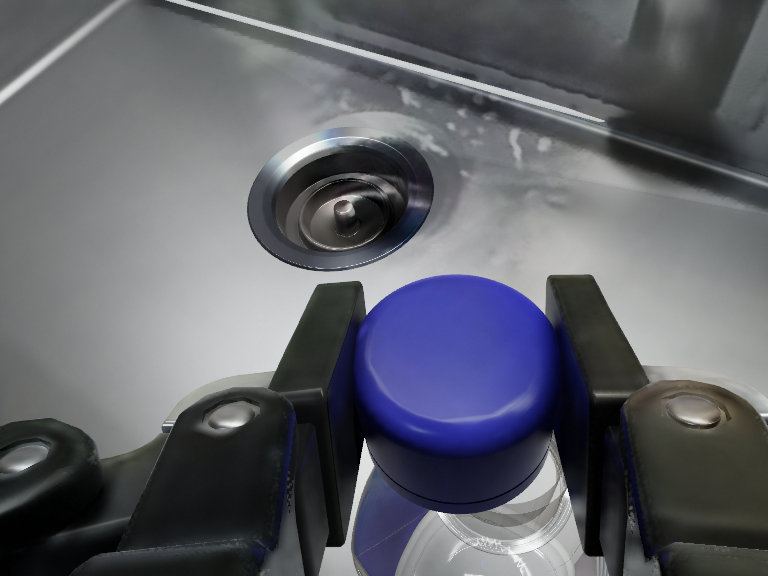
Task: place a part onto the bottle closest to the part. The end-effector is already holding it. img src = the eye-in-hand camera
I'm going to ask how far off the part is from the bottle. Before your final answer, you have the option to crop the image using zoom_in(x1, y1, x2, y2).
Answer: zoom_in(280, 196, 660, 576)
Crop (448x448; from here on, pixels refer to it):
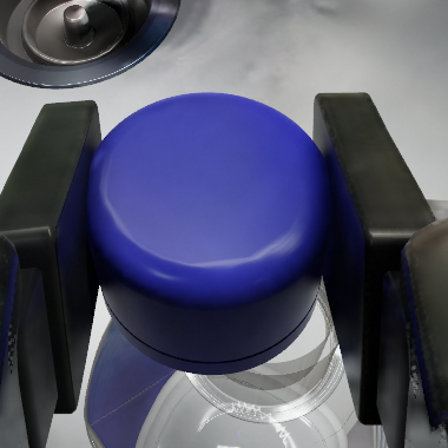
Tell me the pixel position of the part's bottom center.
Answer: (208, 269)
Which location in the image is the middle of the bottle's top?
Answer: (266, 291)
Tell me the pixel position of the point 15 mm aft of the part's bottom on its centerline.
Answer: (205, 210)
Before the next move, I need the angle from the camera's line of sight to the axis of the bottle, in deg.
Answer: 19.9
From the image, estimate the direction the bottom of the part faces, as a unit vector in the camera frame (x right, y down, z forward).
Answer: [0.10, 0.65, 0.75]
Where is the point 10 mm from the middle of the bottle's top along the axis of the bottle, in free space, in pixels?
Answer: (269, 268)
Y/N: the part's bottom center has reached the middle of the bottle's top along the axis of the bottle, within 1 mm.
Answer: no
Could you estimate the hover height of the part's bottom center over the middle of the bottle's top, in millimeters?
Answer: 15.5
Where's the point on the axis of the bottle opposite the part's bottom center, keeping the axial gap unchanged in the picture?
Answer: (271, 253)
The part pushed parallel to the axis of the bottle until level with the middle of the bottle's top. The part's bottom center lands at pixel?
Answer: (210, 306)
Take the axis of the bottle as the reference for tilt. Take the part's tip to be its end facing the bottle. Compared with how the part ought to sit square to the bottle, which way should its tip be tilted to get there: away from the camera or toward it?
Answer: Away from the camera
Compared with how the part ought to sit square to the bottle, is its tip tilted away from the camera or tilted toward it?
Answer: Toward it
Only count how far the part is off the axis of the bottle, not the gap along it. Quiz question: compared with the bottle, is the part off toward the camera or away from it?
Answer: Toward it
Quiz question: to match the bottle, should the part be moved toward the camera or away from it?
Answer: Away from it
